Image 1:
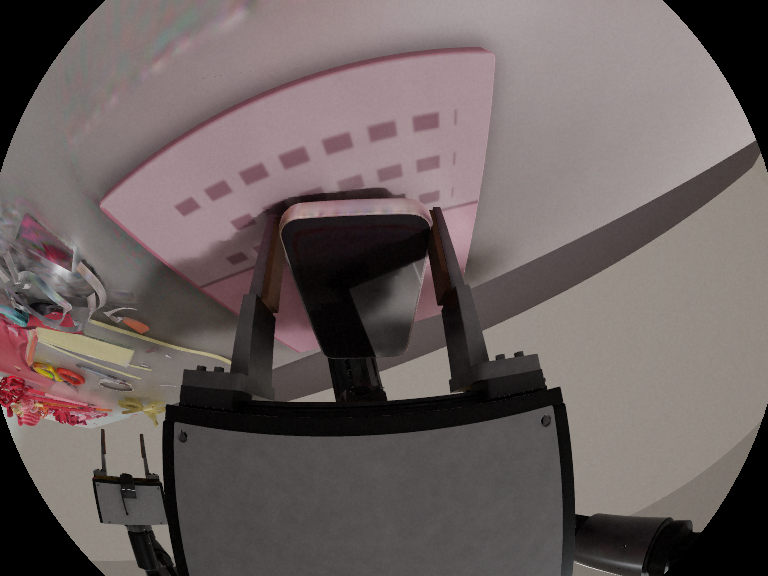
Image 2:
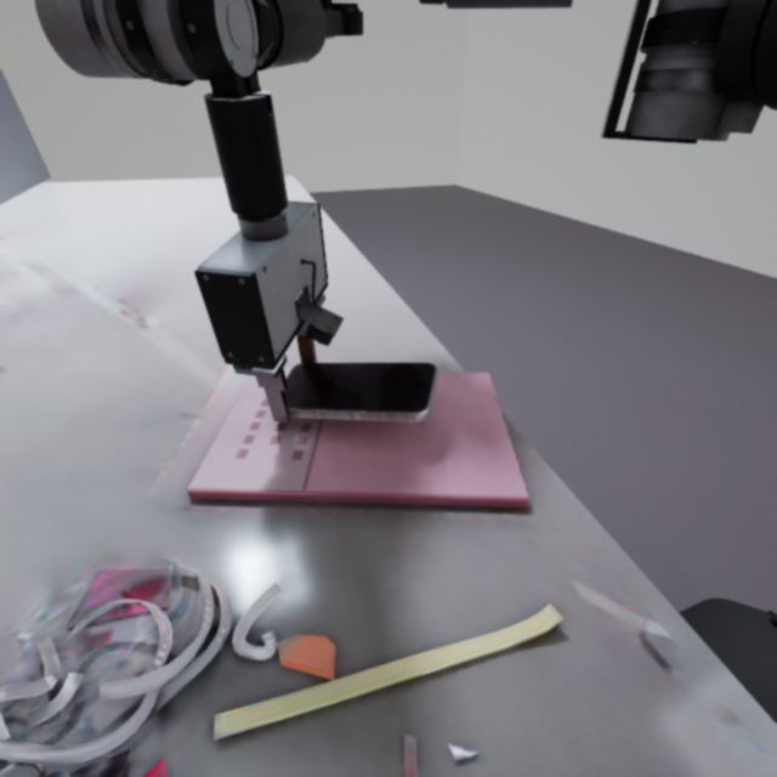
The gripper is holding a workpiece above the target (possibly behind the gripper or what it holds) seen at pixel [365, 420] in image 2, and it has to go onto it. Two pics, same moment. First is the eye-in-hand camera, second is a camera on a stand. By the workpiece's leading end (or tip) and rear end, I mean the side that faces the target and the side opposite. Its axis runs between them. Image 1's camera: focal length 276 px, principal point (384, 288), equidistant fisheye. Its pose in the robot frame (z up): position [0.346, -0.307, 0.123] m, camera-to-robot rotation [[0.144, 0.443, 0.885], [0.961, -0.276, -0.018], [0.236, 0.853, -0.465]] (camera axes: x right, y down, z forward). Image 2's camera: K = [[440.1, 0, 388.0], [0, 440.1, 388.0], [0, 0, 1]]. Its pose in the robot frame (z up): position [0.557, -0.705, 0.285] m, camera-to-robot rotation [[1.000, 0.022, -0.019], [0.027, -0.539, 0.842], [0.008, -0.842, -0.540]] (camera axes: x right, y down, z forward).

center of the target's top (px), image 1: (343, 277)
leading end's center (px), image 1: (360, 296)
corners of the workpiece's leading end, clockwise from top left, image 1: (278, 203), (431, 196), (404, 343), (325, 347)
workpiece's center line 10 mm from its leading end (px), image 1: (361, 308)
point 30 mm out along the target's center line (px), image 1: (349, 312)
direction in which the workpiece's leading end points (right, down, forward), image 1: [-0.07, -0.80, 0.60]
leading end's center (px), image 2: (356, 394)
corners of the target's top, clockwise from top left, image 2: (255, 367), (489, 372), (530, 500), (184, 491)
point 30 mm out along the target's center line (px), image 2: (364, 396)
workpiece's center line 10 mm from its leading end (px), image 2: (354, 387)
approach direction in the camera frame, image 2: [-0.01, 0.84, 0.54]
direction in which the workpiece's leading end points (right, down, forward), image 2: [0.16, 0.75, 0.64]
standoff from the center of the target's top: 24.8 mm
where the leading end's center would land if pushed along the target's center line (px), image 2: (357, 413)
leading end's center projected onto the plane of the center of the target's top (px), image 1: (354, 267)
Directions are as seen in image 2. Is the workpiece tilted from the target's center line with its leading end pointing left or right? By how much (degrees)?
right, 10°
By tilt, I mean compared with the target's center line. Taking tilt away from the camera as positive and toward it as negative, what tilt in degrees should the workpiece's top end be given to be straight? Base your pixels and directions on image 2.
+7°
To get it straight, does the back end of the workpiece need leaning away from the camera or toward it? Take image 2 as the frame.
Away from the camera
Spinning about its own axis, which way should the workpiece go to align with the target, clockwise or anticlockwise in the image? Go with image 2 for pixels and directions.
It should go anticlockwise.
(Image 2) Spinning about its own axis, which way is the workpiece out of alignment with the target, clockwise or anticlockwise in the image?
It's out clockwise.
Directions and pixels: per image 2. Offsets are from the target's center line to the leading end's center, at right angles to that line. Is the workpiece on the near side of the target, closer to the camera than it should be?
No
